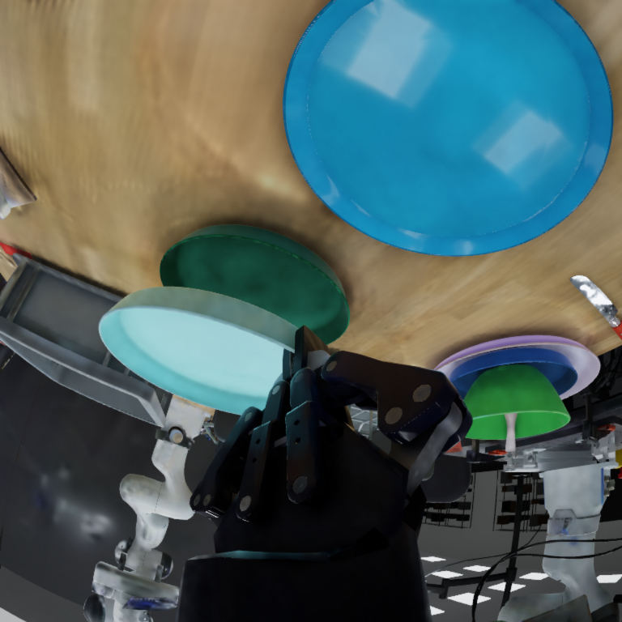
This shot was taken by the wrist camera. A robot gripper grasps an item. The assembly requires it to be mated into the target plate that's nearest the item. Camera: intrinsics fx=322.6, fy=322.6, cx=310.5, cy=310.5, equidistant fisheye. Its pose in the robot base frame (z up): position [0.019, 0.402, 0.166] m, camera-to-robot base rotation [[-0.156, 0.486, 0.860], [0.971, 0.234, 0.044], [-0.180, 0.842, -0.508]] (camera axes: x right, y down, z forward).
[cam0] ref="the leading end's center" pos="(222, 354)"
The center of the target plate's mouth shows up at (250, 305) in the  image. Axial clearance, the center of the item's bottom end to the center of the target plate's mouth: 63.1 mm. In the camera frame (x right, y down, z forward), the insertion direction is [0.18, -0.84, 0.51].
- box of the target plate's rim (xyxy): [161, 237, 346, 349]
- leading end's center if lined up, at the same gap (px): (231, 368)
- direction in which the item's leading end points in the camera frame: [0.15, -0.82, 0.55]
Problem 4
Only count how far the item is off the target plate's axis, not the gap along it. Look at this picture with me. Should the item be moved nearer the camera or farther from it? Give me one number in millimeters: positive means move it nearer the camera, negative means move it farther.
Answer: -27.7 mm
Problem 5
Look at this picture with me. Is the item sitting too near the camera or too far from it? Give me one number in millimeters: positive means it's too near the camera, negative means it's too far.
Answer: +27.7 mm
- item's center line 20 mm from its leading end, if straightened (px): (214, 378)
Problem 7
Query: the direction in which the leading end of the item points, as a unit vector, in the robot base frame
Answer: [0.05, -0.02, -1.00]
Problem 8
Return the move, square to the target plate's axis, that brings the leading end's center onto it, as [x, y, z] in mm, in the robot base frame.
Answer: [29.1, 5.3, 0.0]
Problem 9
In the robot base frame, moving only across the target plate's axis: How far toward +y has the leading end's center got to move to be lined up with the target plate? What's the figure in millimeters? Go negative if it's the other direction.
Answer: 5.3
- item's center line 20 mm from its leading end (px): (214, 377)
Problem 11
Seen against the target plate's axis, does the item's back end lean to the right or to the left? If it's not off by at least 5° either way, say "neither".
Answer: neither
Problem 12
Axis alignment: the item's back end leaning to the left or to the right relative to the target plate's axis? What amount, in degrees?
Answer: right, 1°
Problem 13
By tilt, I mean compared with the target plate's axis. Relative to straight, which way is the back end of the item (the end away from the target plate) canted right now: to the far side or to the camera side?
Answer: Camera side
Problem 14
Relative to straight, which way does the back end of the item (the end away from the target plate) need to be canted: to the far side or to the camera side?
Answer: Far side
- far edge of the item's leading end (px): (214, 384)
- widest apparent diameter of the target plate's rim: 194 px
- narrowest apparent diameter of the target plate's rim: 99 px
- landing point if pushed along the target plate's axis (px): (244, 287)
